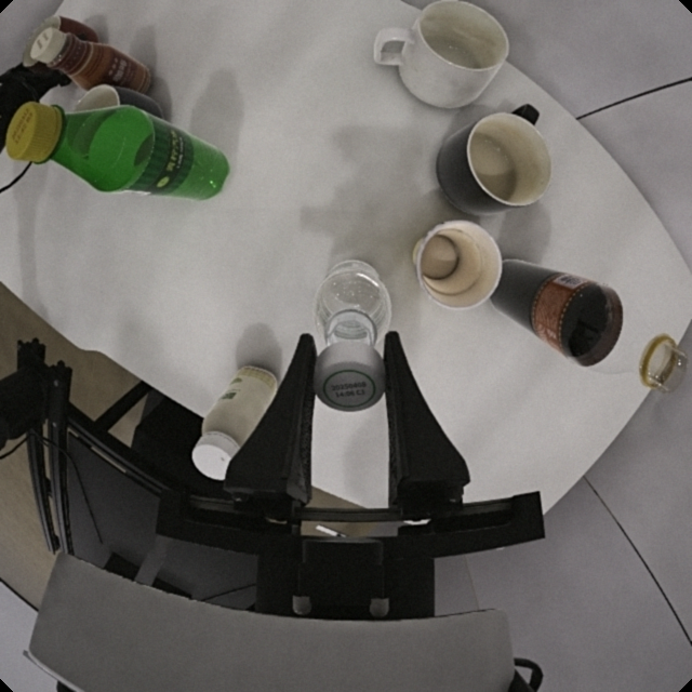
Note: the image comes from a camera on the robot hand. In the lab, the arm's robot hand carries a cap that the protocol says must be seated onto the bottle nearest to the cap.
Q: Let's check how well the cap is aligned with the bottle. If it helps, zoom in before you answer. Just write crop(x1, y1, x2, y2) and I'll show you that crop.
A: crop(270, 280, 420, 430)
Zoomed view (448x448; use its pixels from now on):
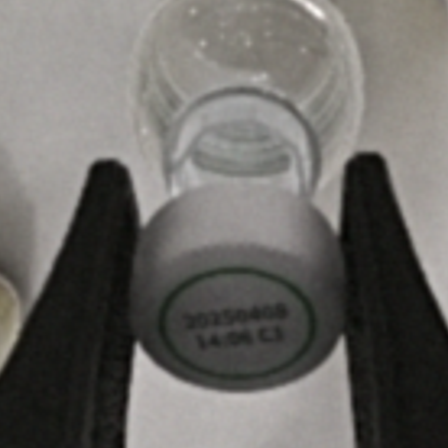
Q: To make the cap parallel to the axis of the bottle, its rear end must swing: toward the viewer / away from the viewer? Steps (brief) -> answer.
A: If it were straight, the cap would be seen about 24° from end-on
It's seen about 41° from end-on
Its rear end leans 41 - 24 = 17° away from the viewer, so its leading end points toward the viewer
So: Toward
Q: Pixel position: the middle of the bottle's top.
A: (240, 185)
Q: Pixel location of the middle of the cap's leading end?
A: (239, 260)
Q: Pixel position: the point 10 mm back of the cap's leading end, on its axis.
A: (237, 306)
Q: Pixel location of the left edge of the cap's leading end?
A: (135, 257)
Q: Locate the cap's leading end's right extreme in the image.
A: (342, 263)
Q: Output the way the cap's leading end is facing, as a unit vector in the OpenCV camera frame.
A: [0.03, -0.60, 0.80]
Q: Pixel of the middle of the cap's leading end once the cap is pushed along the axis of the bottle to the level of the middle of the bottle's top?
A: (241, 186)
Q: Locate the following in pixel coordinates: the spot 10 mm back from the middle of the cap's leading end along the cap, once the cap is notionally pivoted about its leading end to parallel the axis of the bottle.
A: (238, 289)
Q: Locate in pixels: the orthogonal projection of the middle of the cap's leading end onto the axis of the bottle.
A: (238, 259)
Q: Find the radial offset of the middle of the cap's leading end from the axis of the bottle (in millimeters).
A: 0.2 mm
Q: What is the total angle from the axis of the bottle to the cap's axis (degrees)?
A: 17°
